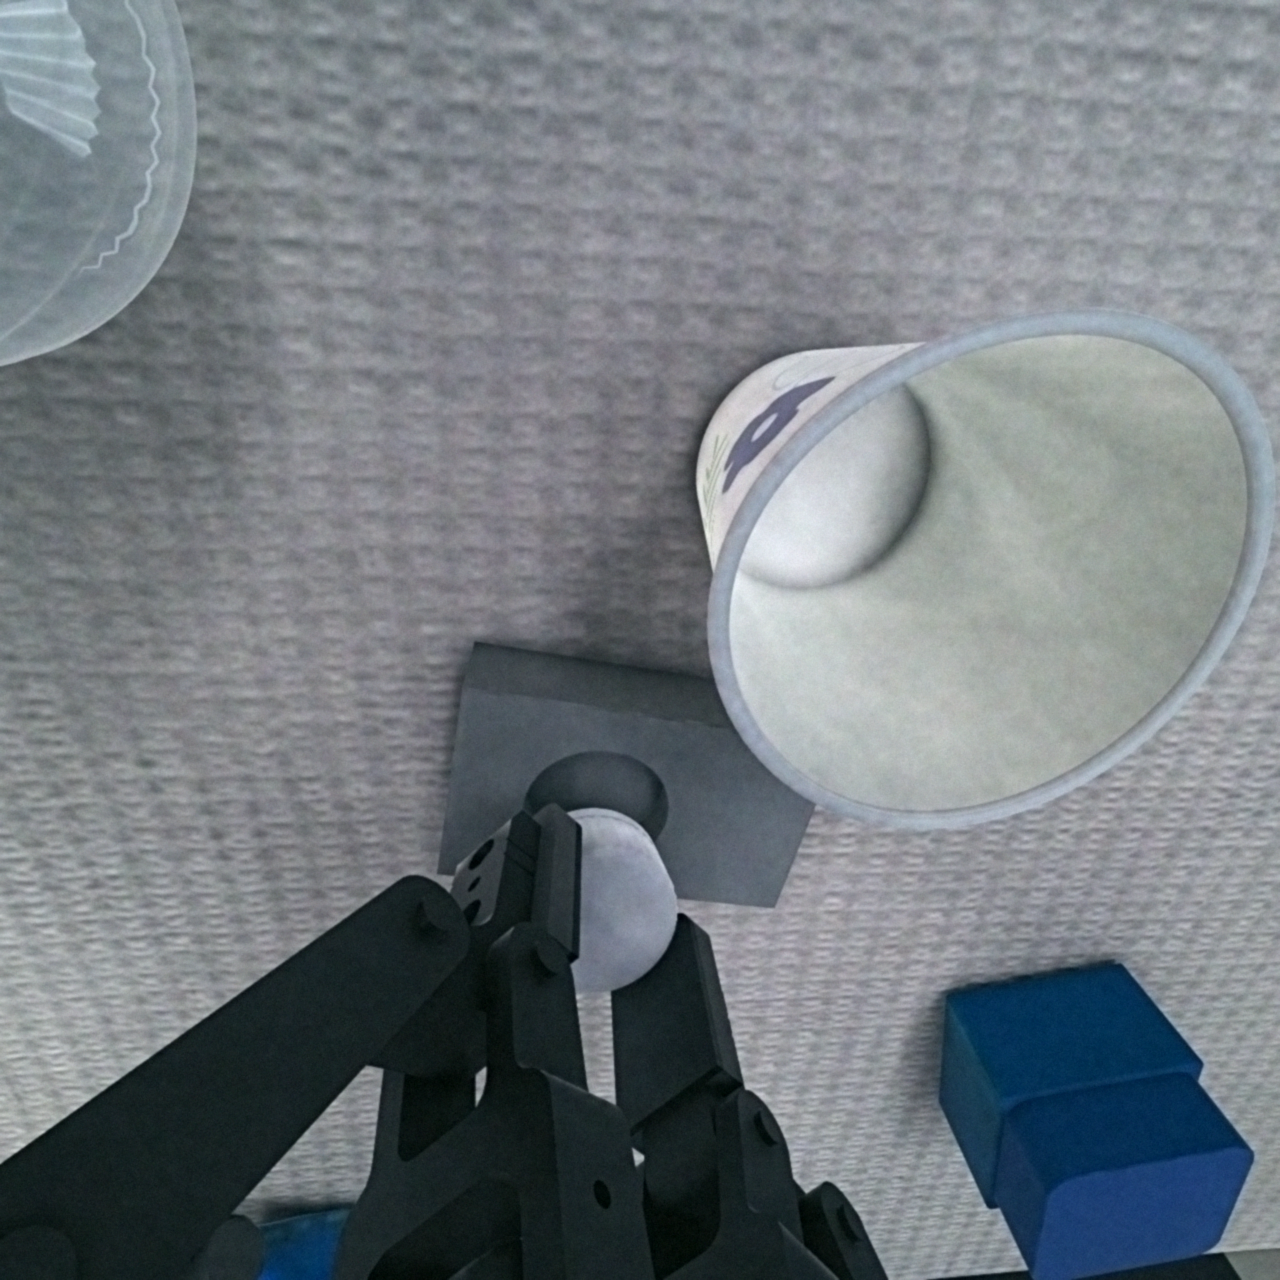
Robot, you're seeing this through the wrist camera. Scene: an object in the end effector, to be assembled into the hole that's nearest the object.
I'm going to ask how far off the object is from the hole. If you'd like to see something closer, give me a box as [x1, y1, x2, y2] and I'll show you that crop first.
[380, 690, 730, 1040]
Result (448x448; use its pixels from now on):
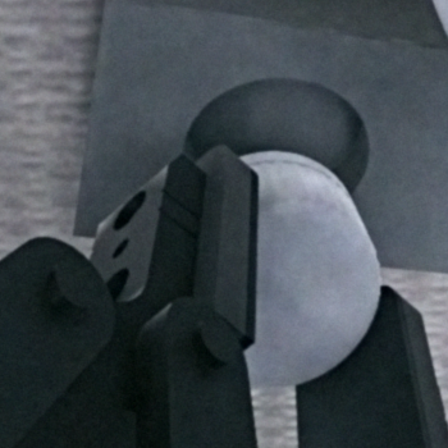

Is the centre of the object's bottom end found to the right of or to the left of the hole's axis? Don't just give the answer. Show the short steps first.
Leading end at [265, 240], hole at [276, 155]
Gap along the axis ≈ 19.4 mm
Pushed straight in, it lands at [262, 164]
Its miss has a component of 14.5 px to the left
Scale that way ≈ 5.36 px/mm
Offset = 14.5 / 5.36 = 2.7 mm
Answer: left

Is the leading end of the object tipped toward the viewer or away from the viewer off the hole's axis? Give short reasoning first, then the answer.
If it were straight, the object would be seen about 44° from end-on
It's seen about 30° from end-on
Its back end leans 44 - 30 = 14° toward the viewer, so its leading end points away from the viewer
Answer: away

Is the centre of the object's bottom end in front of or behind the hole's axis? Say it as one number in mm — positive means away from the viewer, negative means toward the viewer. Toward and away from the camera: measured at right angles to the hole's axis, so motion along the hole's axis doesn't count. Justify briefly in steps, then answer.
Leading end at [265, 240], hole at [276, 155]
Gap along the axis ≈ 19.4 mm
Pushed straight in, it lands at [262, 164]
Its miss has a component of 7.9 px away from the viewer
Scale that way ≈ 4.24 px/mm
Offset = 7.9 / 4.24 = 1.9 mm
Answer: 1.9

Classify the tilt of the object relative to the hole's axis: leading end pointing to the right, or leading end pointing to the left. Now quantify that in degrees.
8° left

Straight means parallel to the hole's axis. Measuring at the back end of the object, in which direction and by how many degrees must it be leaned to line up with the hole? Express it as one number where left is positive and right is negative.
+8°

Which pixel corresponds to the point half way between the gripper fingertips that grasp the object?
[277, 290]

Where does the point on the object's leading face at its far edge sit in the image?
[272, 324]

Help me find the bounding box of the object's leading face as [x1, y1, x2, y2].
[169, 150, 356, 326]

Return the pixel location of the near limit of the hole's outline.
[273, 77]

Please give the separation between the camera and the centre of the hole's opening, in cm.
17.7 cm

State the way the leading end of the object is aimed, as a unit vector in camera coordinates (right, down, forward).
[-0.22, -0.18, 0.96]
